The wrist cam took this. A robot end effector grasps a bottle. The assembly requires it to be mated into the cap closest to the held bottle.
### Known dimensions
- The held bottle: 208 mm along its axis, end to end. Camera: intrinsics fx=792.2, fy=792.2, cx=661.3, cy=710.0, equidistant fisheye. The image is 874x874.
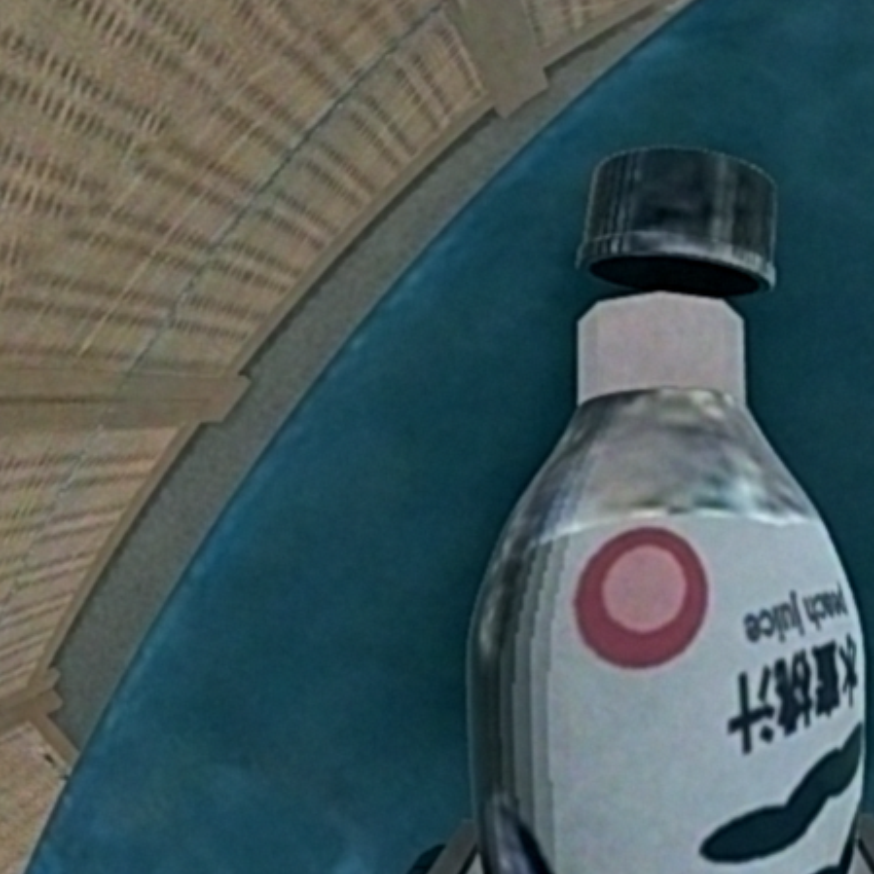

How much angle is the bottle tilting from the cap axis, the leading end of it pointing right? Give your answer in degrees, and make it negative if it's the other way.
-7
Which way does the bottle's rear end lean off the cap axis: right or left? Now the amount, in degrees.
right, 7°
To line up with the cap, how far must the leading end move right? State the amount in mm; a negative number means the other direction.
1.6
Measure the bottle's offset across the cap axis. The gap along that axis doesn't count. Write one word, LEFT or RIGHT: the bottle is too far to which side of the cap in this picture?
LEFT
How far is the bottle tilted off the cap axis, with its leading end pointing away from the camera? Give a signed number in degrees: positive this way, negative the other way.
8
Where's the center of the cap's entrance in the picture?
(674, 277)
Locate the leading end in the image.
(660, 319)
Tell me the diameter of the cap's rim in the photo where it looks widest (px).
173 px
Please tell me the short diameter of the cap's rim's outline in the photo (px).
39 px
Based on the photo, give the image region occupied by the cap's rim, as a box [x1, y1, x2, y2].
[588, 254, 760, 297]
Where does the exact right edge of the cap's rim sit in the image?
(761, 288)
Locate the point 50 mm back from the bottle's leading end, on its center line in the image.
(665, 605)
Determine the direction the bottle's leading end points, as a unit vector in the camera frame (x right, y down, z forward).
[-0.02, -0.98, -0.18]
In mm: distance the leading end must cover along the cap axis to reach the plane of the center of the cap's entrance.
7.5 mm
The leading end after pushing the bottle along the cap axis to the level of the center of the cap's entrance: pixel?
(665, 278)
